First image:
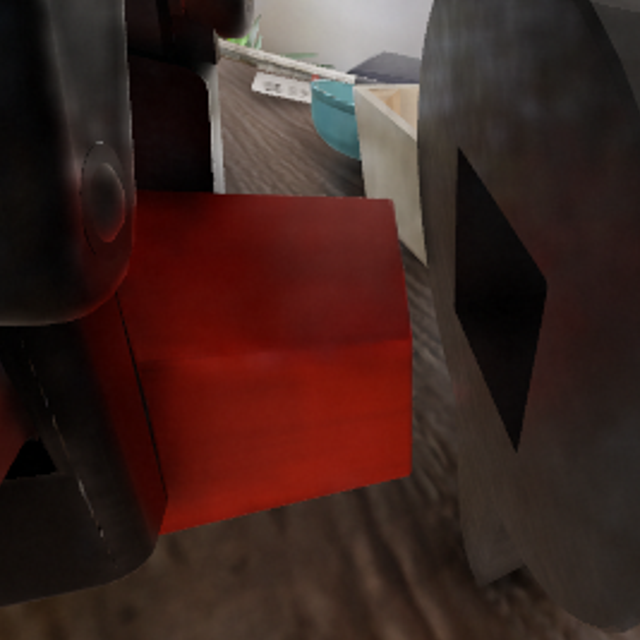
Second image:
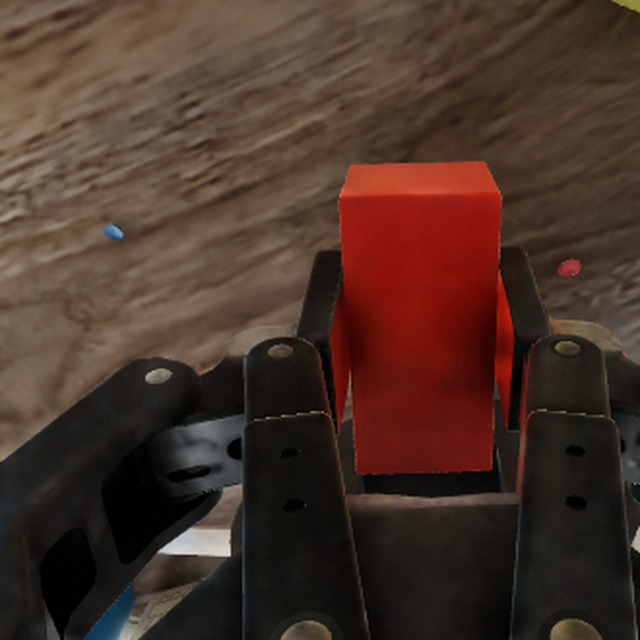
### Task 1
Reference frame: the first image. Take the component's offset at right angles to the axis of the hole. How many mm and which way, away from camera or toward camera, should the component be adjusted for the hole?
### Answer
2.8 mm toward the camera.
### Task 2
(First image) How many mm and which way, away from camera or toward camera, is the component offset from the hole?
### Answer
2.8 mm away from the camera.
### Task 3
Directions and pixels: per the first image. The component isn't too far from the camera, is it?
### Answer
Yes, it is.
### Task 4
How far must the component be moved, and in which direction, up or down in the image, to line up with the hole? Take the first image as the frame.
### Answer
2.9 mm up
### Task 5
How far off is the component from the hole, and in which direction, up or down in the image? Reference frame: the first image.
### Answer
2.9 mm down
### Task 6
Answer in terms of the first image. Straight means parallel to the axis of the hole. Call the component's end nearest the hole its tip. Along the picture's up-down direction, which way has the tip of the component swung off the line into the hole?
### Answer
Downward
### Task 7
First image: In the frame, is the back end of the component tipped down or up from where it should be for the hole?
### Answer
up
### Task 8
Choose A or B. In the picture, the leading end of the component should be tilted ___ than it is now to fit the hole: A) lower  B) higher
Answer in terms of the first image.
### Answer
B
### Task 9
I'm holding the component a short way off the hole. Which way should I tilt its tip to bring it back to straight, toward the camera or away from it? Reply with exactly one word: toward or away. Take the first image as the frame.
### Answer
away
